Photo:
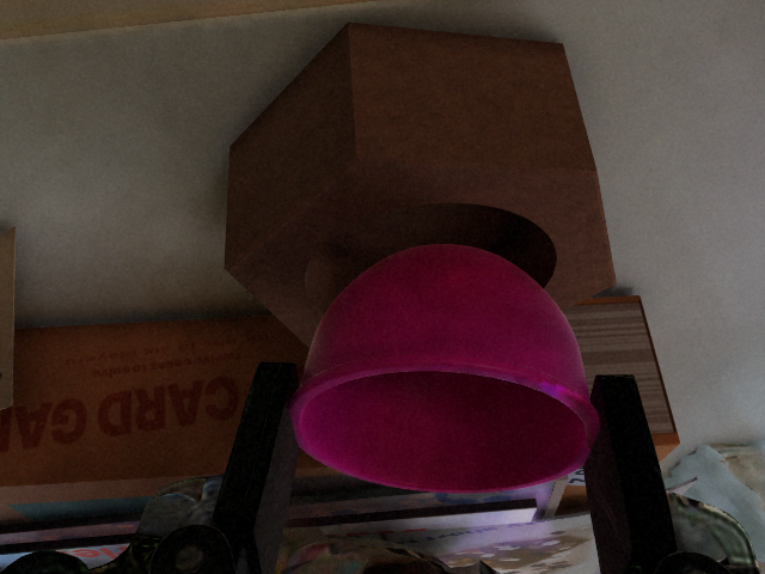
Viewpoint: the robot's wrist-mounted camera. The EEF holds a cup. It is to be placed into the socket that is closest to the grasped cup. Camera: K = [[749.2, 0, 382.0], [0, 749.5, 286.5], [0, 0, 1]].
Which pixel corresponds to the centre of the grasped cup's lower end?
(446, 289)
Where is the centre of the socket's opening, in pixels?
(430, 278)
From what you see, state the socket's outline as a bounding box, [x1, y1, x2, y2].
[304, 203, 556, 335]
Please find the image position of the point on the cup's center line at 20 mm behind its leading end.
(443, 371)
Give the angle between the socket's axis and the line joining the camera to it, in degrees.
59
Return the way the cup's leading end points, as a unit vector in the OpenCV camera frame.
[0.08, -0.82, 0.56]
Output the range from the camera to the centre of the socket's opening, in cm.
16.8 cm
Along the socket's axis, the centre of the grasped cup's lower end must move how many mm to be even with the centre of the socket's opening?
5.2 mm
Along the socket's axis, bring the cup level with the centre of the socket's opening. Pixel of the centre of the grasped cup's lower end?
(444, 269)
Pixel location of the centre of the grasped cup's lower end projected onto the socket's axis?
(432, 298)
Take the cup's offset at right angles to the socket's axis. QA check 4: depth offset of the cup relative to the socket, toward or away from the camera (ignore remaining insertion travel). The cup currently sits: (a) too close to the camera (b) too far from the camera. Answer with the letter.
a
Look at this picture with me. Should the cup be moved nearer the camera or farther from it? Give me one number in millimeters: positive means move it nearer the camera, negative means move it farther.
-3.2 mm
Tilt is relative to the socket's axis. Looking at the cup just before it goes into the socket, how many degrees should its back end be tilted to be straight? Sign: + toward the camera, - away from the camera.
-5°
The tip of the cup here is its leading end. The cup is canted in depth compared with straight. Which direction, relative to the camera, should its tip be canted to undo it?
Toward the camera
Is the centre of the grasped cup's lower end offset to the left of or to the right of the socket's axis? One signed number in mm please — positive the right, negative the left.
3.3
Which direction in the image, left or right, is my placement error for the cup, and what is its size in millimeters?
Right, 3.3 mm
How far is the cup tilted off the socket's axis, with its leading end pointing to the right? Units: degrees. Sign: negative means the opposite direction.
8
